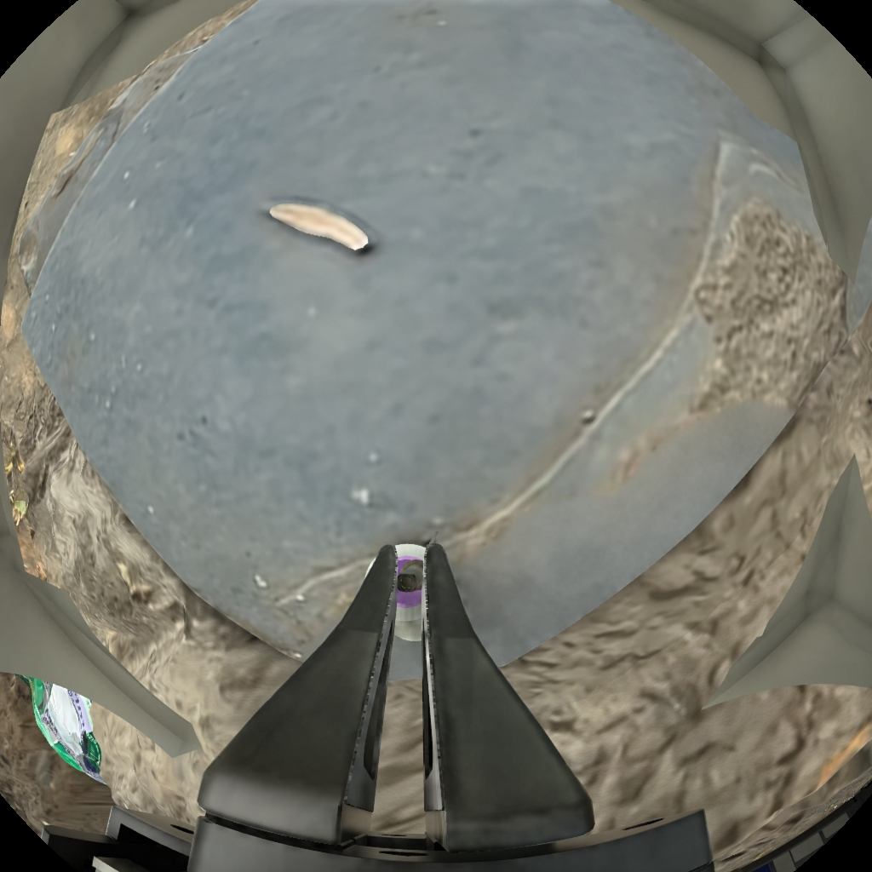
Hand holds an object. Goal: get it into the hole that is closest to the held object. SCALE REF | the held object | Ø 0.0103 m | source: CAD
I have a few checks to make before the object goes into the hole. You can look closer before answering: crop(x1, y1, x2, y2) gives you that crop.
crop(330, 490, 460, 620)
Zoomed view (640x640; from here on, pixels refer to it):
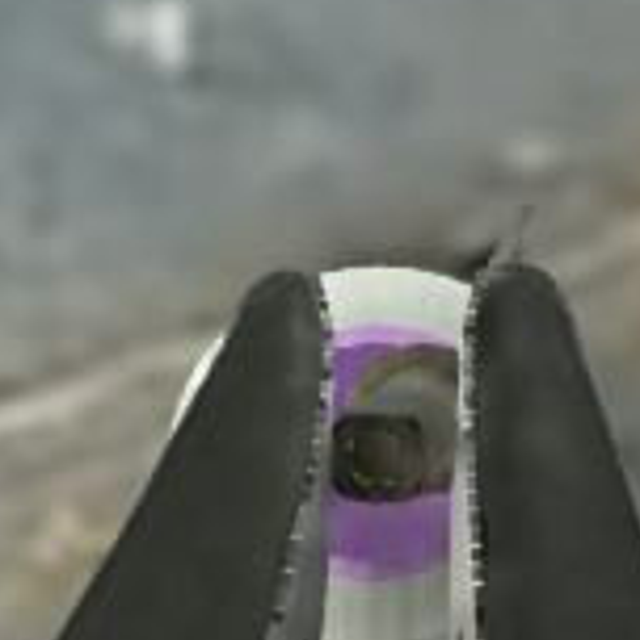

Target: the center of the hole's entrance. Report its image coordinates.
[373, 450]

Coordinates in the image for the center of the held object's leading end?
[425, 416]

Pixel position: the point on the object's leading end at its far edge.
[399, 344]

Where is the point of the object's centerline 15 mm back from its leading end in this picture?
[393, 444]

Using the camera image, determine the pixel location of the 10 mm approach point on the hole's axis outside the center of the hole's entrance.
[356, 399]

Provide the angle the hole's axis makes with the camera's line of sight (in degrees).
20

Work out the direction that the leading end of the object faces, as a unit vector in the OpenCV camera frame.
[0.07, 0.24, 0.97]

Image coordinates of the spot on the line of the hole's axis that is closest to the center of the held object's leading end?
[369, 438]

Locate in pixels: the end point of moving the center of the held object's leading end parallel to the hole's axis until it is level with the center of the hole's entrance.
[428, 428]

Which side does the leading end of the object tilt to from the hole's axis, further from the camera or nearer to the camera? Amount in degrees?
25 deg further

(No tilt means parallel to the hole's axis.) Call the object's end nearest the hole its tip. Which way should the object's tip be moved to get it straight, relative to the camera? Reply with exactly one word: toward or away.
toward

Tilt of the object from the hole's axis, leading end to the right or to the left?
right

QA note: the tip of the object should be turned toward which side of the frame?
Left

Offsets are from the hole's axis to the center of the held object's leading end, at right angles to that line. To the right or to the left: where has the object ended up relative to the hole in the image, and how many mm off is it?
To the right, 4.0 mm

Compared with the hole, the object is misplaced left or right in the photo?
Right

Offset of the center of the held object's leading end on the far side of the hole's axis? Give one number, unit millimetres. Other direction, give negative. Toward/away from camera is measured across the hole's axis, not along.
0.5
